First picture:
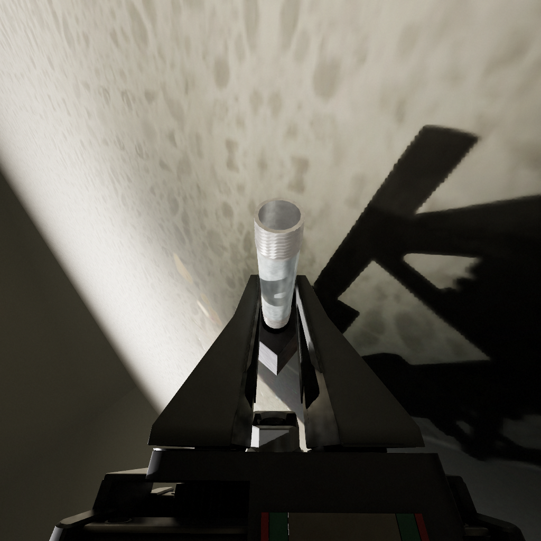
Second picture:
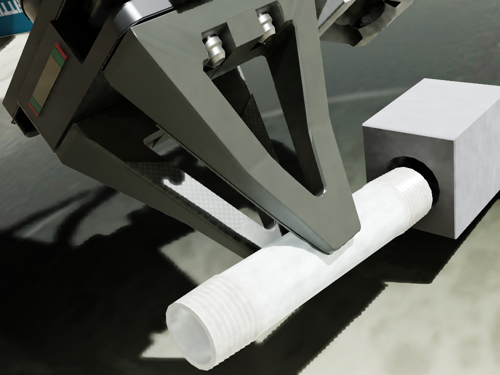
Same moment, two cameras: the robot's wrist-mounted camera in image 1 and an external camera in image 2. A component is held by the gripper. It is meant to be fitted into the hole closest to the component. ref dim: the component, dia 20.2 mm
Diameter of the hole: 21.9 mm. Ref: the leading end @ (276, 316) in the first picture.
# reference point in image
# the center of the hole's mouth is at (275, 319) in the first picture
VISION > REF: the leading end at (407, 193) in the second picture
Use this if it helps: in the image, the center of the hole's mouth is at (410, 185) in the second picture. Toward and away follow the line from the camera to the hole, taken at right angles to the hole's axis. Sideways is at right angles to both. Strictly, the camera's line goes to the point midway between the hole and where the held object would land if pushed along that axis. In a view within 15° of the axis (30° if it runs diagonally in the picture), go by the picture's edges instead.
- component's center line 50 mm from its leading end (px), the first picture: (277, 281)
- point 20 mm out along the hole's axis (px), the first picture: (275, 306)
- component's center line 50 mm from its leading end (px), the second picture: (314, 254)
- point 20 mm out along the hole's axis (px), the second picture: (380, 212)
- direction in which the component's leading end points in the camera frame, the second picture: [0.70, -0.36, 0.62]
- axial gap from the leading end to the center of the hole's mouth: 2.8 mm
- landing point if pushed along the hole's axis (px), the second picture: (411, 189)
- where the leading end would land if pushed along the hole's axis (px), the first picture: (276, 317)
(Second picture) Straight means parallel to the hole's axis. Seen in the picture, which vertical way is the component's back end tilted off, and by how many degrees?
Up, 6°
